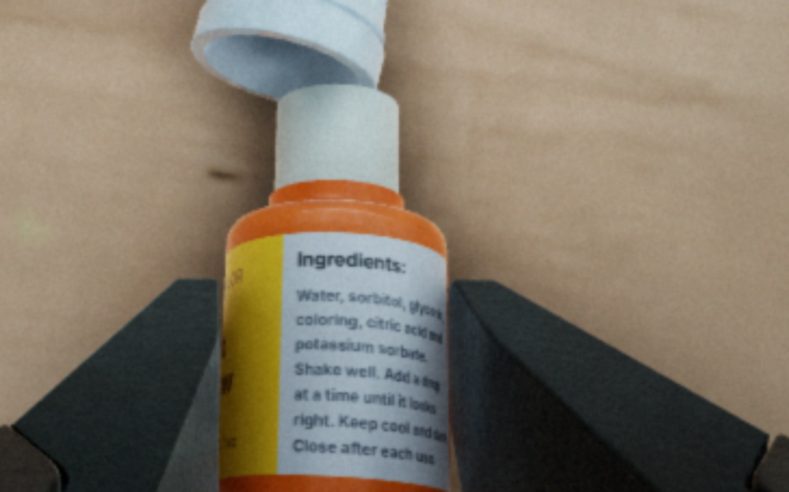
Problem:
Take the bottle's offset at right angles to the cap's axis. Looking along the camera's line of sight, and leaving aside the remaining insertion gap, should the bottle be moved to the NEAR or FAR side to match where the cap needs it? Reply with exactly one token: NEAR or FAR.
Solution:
NEAR

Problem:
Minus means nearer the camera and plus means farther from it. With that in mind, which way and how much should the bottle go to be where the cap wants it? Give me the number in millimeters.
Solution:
-1 mm

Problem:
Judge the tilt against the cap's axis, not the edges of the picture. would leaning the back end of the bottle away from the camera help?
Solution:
yes

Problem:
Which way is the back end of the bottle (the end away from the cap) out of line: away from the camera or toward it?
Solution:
Toward it

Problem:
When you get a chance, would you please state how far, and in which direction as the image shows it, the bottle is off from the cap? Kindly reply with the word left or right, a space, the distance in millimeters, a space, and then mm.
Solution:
right 6 mm

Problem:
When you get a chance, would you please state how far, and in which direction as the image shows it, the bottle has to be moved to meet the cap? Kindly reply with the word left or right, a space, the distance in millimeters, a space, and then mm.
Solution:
left 6 mm

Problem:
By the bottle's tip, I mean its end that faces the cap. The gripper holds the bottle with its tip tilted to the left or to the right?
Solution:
The tip is tilted to the left.

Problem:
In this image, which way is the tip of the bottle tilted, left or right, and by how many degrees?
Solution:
Left, 12 degrees

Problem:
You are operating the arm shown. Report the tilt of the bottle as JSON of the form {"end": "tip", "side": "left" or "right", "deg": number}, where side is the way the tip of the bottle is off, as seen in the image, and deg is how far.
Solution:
{"end": "tip", "side": "left", "deg": 12}
